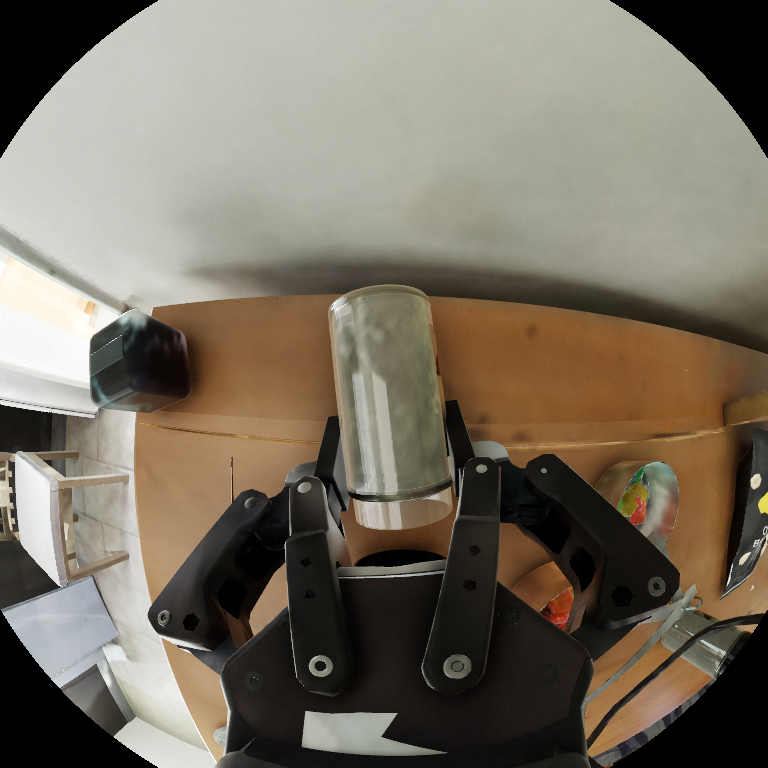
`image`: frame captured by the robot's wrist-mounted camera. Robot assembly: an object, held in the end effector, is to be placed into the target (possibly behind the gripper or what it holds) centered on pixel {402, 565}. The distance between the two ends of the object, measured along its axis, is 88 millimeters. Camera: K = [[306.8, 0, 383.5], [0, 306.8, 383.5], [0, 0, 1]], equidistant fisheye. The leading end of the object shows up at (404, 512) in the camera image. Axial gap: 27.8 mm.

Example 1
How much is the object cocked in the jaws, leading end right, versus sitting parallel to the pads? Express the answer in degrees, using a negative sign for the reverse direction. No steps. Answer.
-0.8
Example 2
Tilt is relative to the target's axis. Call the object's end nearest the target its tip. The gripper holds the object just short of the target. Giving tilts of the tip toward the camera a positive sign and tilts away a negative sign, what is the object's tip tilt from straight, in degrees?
-3.5°
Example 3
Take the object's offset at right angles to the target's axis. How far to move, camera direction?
6.7 mm away from the camera.
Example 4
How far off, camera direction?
6.7 mm too close to the camera.
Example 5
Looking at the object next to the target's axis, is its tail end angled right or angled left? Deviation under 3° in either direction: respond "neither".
Left
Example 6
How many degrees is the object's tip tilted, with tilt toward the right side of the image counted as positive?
5.5°
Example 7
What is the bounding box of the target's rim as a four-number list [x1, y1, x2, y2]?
[355, 549, 449, 586]
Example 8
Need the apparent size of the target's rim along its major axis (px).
94 px
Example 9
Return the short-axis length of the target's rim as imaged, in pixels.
37 px
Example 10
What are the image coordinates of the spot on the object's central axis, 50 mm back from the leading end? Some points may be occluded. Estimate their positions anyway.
(389, 392)
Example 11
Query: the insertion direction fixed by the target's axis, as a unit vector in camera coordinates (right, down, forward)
[0.02, 0.99, -0.17]
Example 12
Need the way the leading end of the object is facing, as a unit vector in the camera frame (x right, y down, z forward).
[0.12, 0.99, -0.11]
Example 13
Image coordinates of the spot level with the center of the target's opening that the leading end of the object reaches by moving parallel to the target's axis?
(404, 571)
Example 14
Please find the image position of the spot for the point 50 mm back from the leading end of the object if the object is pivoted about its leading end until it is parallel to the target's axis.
(401, 392)
